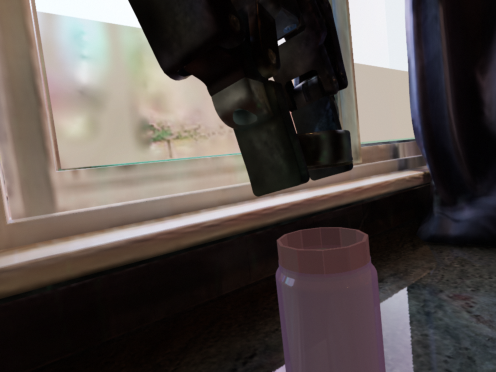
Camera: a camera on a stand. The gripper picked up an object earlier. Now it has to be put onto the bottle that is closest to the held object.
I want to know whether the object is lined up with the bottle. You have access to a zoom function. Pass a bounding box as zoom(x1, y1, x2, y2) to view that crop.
zoom(210, 130, 400, 320)
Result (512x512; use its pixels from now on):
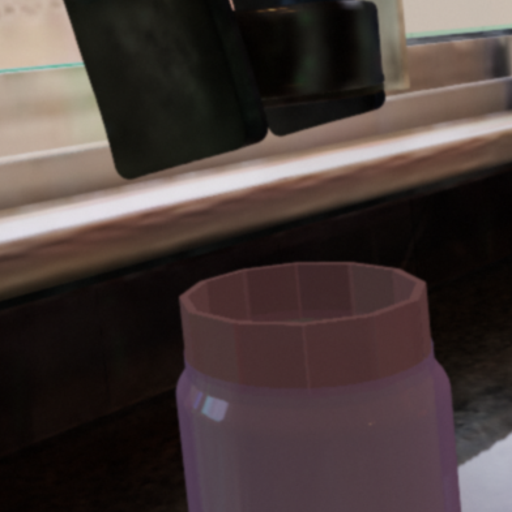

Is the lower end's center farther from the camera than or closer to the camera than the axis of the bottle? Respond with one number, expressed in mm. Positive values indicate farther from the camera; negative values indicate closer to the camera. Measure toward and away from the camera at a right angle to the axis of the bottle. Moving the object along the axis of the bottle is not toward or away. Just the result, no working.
+3

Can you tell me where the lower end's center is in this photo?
x=241, y=104

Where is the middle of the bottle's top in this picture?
x=298, y=289

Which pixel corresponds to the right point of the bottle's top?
x=423, y=281

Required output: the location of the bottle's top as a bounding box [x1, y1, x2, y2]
[181, 261, 425, 325]

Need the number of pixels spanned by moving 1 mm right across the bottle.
6.4

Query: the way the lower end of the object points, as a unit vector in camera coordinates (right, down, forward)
[0.11, 0.99, 0.08]

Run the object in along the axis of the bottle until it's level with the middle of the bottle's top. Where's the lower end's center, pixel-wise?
x=259, y=287

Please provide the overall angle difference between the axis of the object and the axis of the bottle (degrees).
0°
